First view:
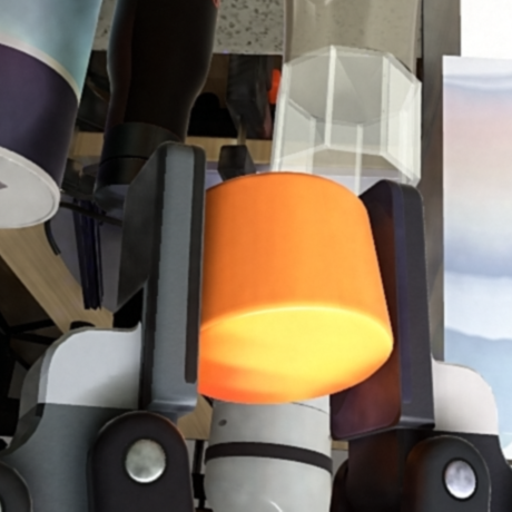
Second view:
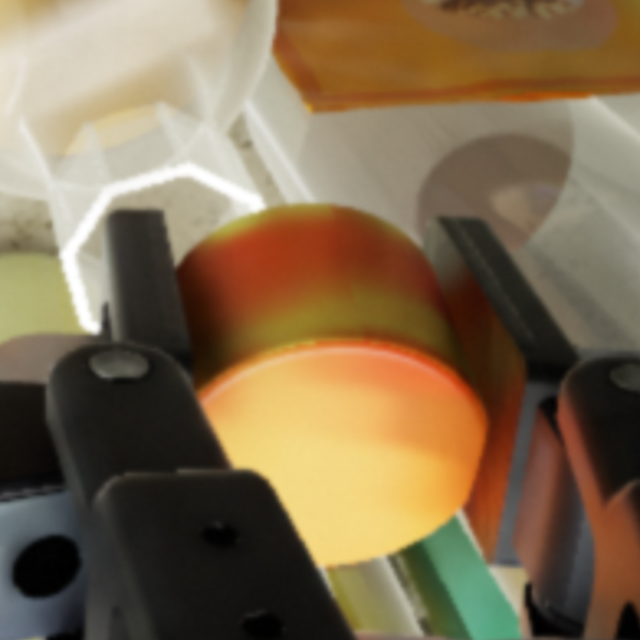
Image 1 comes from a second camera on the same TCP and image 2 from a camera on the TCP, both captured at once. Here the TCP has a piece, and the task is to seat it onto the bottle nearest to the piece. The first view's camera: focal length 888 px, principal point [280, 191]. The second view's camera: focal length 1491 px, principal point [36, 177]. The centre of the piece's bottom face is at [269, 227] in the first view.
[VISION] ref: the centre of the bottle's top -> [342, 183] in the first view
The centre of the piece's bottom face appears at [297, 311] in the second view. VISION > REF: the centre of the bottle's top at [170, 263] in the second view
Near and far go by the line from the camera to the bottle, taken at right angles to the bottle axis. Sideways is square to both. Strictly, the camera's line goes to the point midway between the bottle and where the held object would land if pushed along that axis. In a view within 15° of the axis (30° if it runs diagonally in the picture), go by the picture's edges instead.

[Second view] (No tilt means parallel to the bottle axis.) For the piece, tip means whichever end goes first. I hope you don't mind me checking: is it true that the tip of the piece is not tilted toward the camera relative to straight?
No
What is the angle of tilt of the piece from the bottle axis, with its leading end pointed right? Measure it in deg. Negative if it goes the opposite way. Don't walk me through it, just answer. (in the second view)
10
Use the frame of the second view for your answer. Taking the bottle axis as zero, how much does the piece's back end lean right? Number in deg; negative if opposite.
-10
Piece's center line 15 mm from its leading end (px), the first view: [278, 313]
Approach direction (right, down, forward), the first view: [0.08, -0.88, 0.46]
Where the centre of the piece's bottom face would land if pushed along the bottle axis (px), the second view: [273, 263]
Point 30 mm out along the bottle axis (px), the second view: [224, 406]
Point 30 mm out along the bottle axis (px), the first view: [332, 359]
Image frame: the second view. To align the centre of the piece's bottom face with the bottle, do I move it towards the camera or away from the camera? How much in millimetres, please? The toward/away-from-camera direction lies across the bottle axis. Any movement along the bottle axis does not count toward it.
5 mm towards
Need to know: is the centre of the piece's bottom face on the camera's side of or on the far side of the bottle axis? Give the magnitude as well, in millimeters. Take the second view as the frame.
5 mm to the far side
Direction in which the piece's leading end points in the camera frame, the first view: [-0.09, -0.81, 0.58]
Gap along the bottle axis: 11 mm
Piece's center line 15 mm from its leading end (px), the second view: [316, 407]
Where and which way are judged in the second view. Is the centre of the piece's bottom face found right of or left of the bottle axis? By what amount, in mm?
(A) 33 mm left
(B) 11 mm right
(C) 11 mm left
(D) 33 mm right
B
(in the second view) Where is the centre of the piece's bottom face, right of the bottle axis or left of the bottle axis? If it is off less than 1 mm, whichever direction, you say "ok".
Right
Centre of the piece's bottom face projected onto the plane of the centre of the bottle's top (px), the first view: [275, 164]
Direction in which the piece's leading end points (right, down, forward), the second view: [0.02, -0.58, 0.82]
